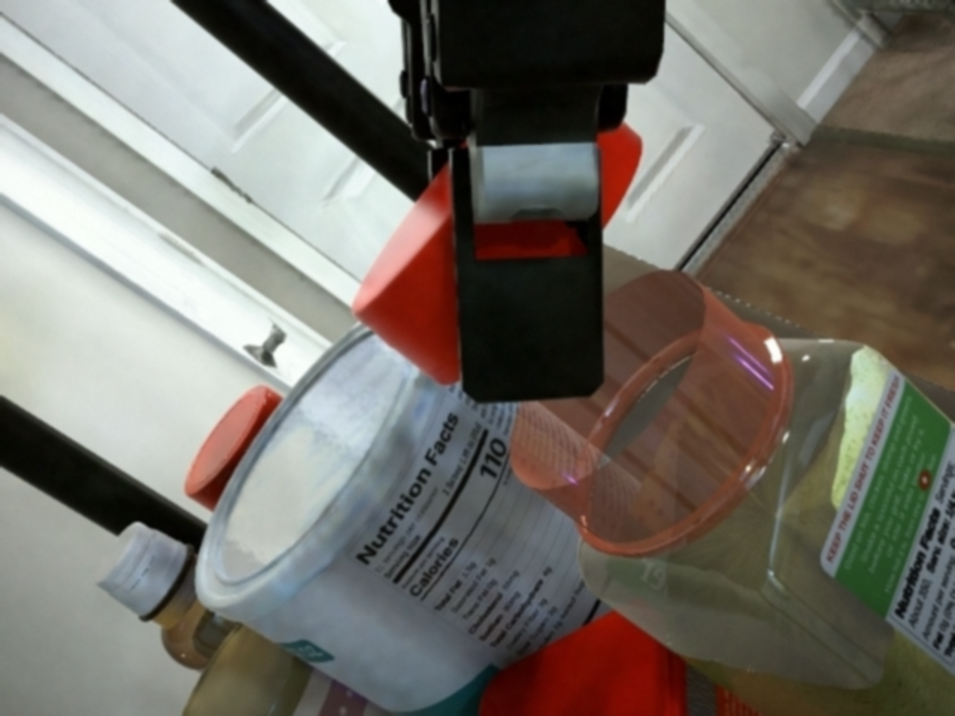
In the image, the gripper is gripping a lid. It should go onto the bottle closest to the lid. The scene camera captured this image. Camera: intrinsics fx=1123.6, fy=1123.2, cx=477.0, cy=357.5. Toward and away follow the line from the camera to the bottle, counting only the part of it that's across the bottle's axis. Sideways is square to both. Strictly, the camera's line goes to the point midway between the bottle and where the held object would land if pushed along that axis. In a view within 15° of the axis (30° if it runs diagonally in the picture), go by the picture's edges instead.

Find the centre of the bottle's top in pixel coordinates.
[669, 431]

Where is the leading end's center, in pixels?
[535, 259]

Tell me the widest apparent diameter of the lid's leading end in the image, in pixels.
319

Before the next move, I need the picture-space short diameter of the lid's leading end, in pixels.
67

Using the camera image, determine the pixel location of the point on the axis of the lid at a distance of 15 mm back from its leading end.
[469, 206]

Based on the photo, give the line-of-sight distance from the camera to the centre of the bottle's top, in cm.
21.4 cm

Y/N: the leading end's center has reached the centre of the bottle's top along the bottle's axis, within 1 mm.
no

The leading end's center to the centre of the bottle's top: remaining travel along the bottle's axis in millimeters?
42 mm

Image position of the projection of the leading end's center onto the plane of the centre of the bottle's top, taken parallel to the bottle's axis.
[693, 393]

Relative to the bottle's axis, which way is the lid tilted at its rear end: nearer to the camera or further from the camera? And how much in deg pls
9 deg further

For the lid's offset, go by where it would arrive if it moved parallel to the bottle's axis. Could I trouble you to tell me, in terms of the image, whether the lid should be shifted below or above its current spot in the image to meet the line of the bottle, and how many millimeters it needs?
Below, 8 mm
